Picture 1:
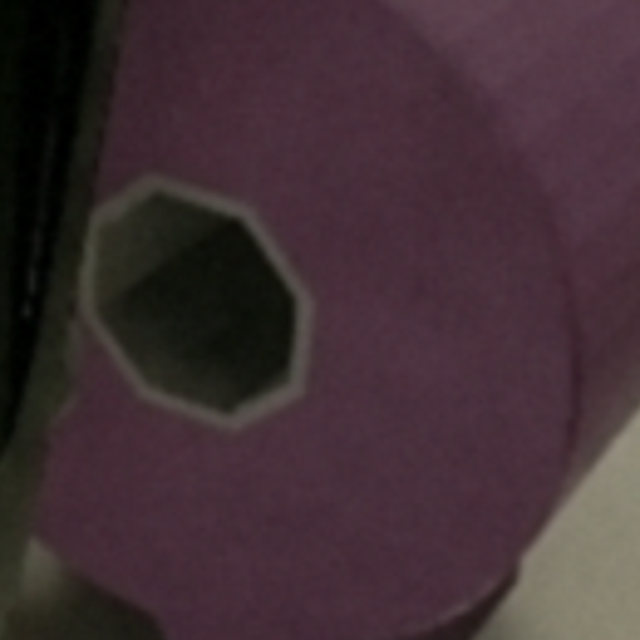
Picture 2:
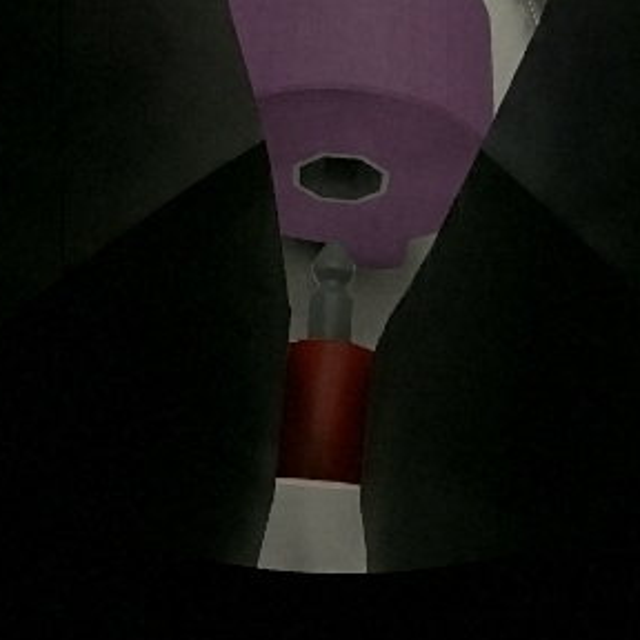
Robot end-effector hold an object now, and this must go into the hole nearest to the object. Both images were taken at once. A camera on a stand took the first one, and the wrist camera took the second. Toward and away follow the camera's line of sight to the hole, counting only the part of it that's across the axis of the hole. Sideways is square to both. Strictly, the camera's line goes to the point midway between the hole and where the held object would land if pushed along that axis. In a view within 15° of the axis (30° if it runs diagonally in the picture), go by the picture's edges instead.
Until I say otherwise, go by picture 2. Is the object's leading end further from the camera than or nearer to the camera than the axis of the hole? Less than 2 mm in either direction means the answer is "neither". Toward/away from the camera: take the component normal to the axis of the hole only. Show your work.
Picture 2: leading end at (335, 241), hole at (340, 179)
Picture 1: leading end at (65, 329), hole at (193, 306)
Let g be the gap along the axis, d the offset away from picture 2's camera, and s the offset to the right in picture 2
s ≈ 0.0 mm
In picture 2 it looks 8.7 mm out along the axis: 0.87 g + 0.5 d = 8.7
In picture 1 it looks -2.8 mm across the axis (down is positive): 0.66 d + 0.75 s = -2.8
Solving: g = 12.4 mm, d = -4.2 mm
=> Nearer
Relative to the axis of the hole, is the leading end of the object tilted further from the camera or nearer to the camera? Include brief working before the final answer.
If it were straight, the object would be seen about 64° from end-on
It's seen about 70° from end-on
Its tail end leans 70 - 64 = 6° further from the camera, so its leading end points nearer to the camera
=> Nearer
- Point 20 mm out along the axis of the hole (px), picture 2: (330, 303)
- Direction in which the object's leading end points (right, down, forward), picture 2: [0.08, -0.90, 0.43]
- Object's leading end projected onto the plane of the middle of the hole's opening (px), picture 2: (341, 164)
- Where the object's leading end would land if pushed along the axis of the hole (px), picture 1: (197, 238)
